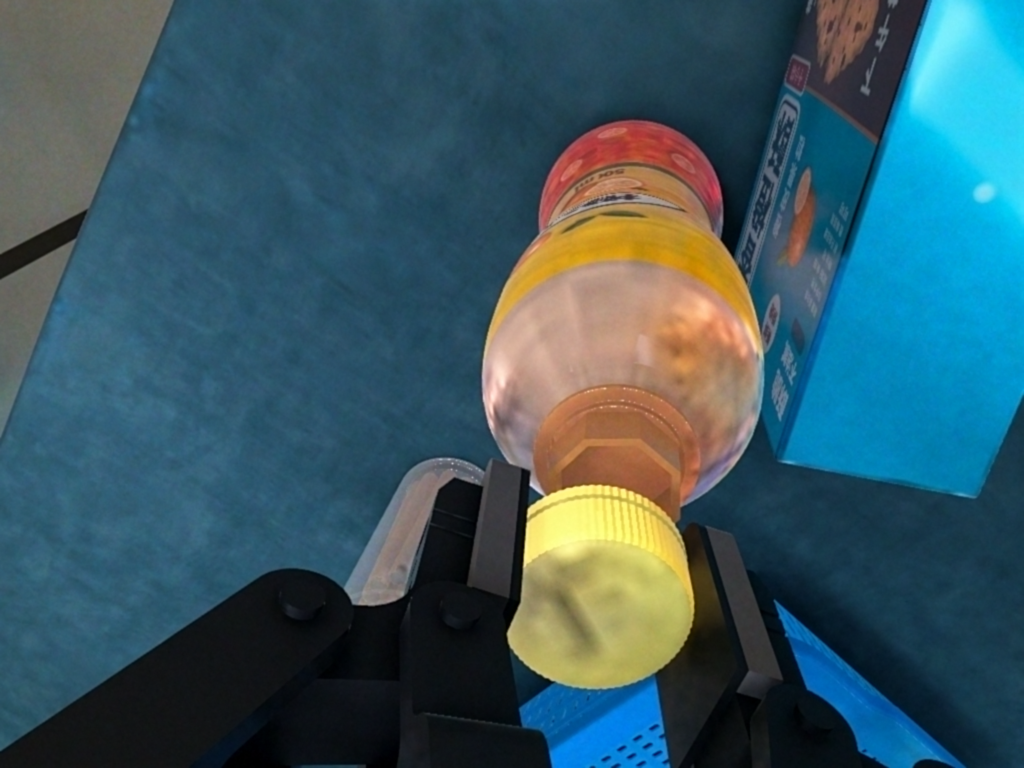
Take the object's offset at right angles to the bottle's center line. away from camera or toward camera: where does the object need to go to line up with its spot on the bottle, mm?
toward camera, 3.5 mm
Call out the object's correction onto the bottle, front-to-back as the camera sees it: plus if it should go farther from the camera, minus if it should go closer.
-3.5 mm
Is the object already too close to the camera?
No
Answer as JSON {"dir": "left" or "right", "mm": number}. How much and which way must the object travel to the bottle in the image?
{"dir": "right", "mm": 3.1}
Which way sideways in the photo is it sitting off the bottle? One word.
left
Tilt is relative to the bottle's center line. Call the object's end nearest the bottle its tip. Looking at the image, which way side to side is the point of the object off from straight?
Left
